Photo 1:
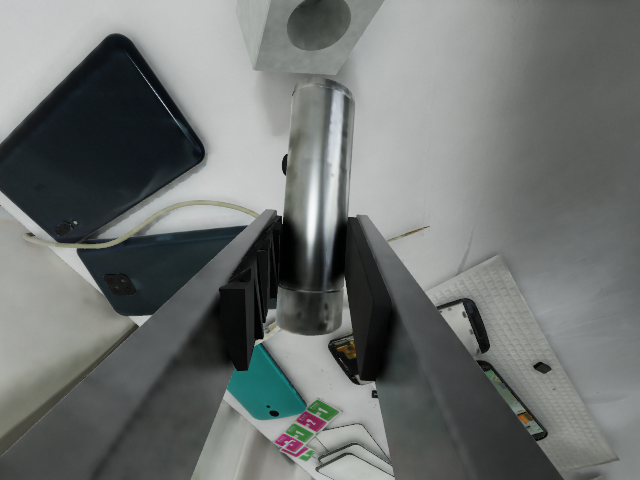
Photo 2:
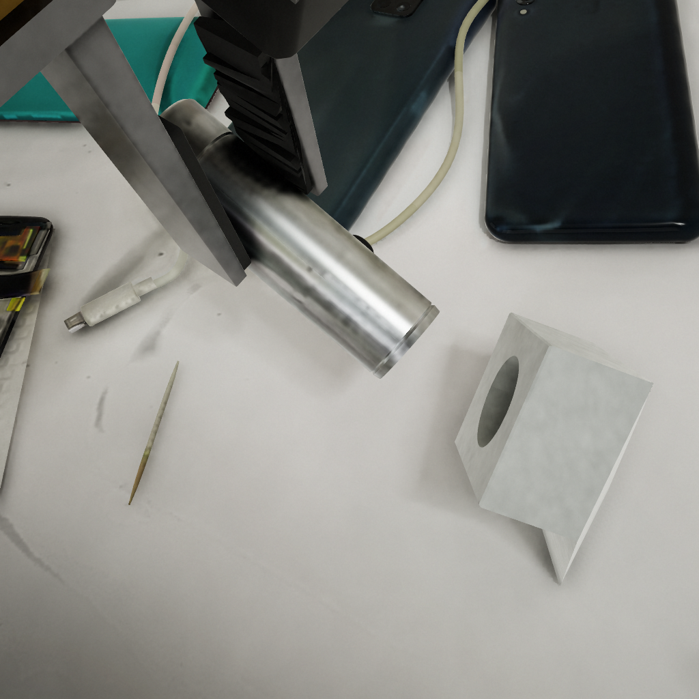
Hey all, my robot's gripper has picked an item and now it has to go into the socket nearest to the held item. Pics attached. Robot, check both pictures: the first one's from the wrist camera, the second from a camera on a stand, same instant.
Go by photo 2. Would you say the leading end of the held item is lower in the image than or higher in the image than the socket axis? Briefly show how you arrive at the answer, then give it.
Leading end at (409, 345), socket at (497, 401)
Gap along the axis ≈ 25.8 mm
Pushed straight in, it lands at (504, 380)
Its miss has a component of 22.6 px toward the top of the picture
Scale that way ≈ 3.94 px/mm
Offset = 22.6 / 3.94 = 5.7 mm
So: higher
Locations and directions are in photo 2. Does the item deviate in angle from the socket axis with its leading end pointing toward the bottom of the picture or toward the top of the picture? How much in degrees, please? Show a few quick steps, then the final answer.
Leading end at (409, 345)
50 mm back along its center line: (260, 214)
If it were straight, that would be at (220, 276)
The difference has a component of 72.5 px toward the top of the picture
At about 4.02 px/mm, that's 72.5 / 4.02 = 18.0 mm
Its back end leans asin(18.0 / 50) = 21° that way, so its leading end points toward the bottom of the picture
So: 21° down
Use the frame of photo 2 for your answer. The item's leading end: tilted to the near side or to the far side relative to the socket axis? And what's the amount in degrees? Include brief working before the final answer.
If it were straight, the item would be seen about 82° from end-on
It's seen about 87° from end-on
Its back end leans 87 - 82 = 5° to the far side, so its leading end points to the near side
So: 5° to the near side
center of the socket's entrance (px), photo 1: (319, 25)
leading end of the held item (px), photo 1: (324, 97)
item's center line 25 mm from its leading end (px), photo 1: (318, 166)
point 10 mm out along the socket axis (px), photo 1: (327, 52)
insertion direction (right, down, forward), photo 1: [-0.29, -0.96, 0.00]
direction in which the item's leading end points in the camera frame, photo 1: [0.09, -1.00, 0.01]
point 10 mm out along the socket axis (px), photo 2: (460, 388)
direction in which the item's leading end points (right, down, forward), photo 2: [0.75, 0.66, -0.01]
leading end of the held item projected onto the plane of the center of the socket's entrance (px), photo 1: (304, 27)
